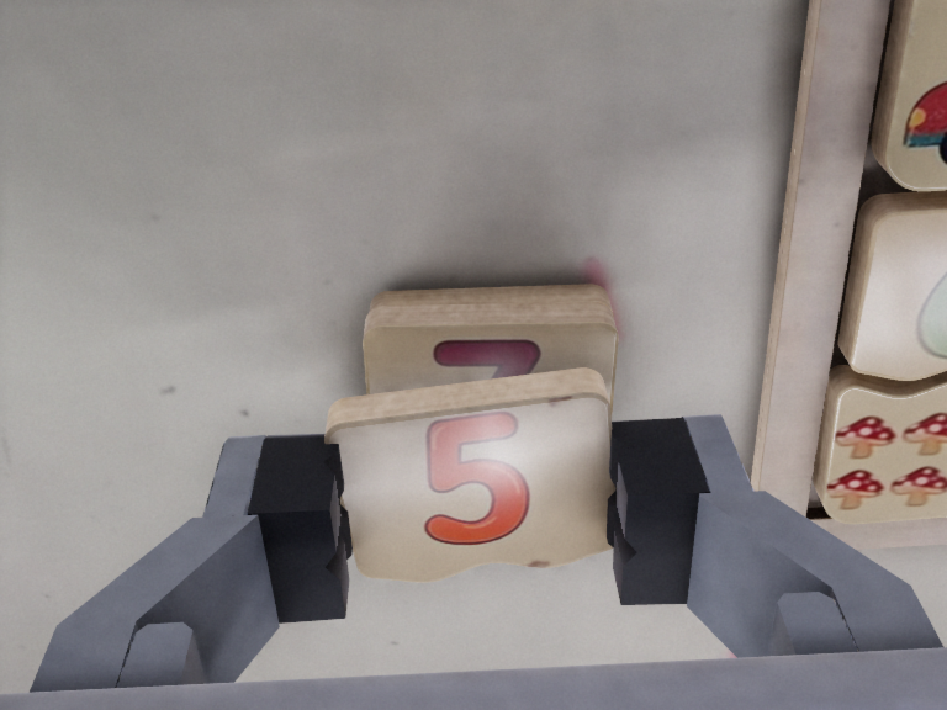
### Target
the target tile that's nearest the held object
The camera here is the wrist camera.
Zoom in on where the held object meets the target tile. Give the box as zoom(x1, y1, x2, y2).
zoom(200, 130, 780, 710)
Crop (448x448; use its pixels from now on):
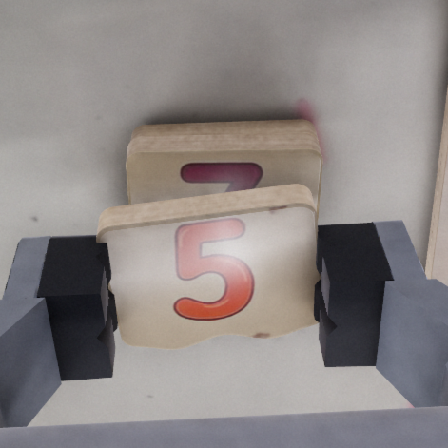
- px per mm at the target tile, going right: 5.3
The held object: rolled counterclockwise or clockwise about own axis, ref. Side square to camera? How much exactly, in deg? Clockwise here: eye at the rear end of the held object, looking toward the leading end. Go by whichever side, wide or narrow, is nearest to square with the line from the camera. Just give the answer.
5 degrees counterclockwise
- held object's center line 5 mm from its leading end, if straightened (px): [214, 280]
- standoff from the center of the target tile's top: 1.3 cm
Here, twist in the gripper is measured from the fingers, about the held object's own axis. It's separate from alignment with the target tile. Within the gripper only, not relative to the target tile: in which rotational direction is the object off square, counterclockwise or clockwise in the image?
Counterclockwise
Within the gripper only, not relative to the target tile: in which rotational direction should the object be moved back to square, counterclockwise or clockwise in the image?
Clockwise
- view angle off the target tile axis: 36 degrees
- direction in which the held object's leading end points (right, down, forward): [-0.03, -0.54, 0.84]
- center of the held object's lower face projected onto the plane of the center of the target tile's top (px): [211, 215]
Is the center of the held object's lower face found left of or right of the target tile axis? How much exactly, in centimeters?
0.2 cm left
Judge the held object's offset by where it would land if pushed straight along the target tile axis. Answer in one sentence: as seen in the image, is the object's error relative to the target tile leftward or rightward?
Its error is leftward.
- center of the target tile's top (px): [224, 215]
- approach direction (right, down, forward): [-0.03, -0.55, 0.84]
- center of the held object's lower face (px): [213, 261]
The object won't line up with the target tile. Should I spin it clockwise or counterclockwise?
Spin it 7° clockwise.
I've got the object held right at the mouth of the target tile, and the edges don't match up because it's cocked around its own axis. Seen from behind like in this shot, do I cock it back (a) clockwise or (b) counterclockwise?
a
